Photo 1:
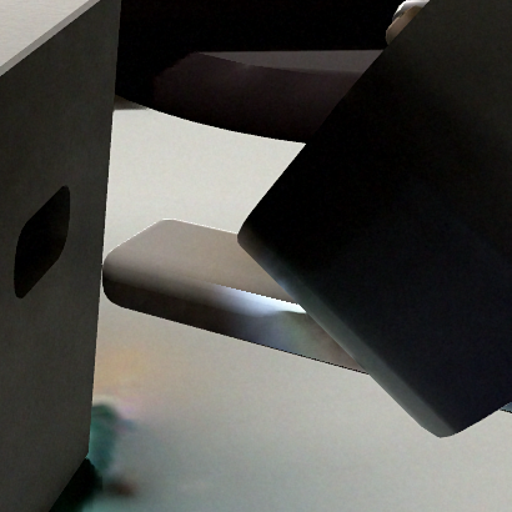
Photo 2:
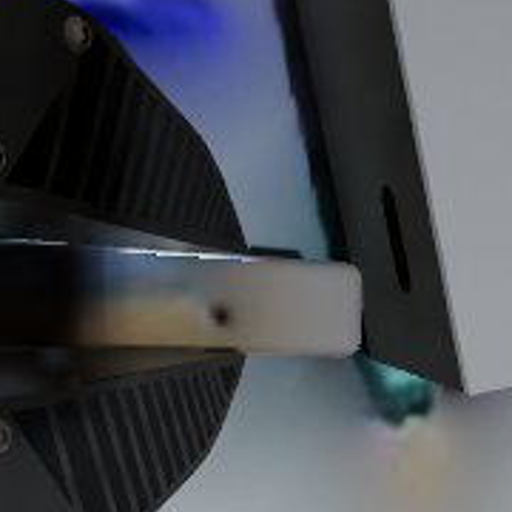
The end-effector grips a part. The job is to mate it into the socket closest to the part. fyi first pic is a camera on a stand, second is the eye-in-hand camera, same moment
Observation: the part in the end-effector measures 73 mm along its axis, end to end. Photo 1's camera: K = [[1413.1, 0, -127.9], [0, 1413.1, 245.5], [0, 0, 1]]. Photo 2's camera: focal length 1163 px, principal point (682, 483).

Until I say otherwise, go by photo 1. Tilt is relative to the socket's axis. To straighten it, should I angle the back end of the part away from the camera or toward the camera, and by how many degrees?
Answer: Away from the camera, 14 degrees
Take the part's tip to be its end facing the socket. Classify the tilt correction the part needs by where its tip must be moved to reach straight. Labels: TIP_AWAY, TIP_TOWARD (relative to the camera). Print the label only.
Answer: TIP_TOWARD
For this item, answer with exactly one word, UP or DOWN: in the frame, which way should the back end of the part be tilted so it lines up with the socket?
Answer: UP
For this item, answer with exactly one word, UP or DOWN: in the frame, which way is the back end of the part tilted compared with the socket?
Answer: DOWN
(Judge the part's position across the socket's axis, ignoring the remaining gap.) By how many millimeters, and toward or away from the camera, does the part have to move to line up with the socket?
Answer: 11.6 mm toward the camera.
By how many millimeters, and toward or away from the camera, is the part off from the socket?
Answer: 11.6 mm away from the camera.
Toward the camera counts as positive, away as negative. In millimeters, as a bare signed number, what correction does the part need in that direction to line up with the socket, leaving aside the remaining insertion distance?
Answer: 11.6
